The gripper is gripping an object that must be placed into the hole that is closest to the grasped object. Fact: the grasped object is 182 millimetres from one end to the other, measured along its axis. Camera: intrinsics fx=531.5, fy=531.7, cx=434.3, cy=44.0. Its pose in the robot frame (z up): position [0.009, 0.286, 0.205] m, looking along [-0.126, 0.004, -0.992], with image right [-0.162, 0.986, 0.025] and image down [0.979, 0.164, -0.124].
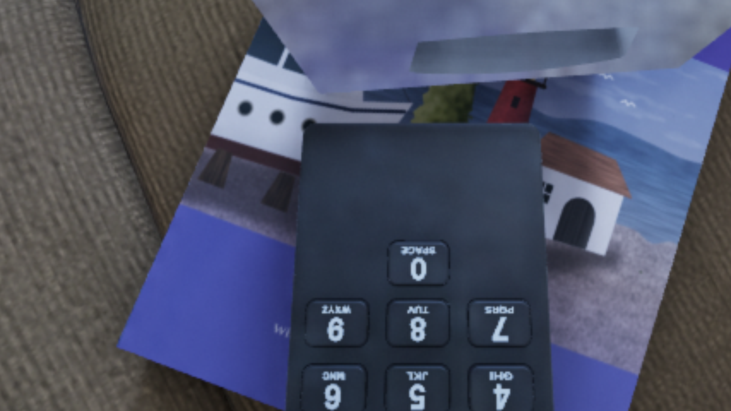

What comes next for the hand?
Swing the object's rear end 5° to the right and 5° toward the viewer, pivoting on its leading end. Shift the object 21.9 mm to the right and 4.4 mm away from the viewer. Then slide it straight in.
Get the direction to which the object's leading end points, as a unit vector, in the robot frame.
[-0.98, -0.16, -0.15]
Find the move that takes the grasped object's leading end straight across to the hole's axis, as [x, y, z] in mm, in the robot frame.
[-4.6, 21.8, -2.0]
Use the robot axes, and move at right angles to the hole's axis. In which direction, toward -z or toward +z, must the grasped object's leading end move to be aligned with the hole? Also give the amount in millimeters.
-z, 2.0 mm
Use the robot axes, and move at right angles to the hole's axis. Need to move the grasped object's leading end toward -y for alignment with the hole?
no
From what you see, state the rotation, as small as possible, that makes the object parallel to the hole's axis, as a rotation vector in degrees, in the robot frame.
[0, -6, 4]
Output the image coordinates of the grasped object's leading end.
(422, 125)
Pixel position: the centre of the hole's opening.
(521, 54)
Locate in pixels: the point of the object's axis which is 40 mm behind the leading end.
(421, 347)
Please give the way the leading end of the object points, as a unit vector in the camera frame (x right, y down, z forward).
[0.00, -0.96, 0.27]
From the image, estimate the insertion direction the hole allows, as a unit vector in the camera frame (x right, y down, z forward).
[-0.07, -0.93, 0.37]
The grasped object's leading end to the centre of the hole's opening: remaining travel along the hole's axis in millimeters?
14.6 mm
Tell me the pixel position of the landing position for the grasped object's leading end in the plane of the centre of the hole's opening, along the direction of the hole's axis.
(418, 57)
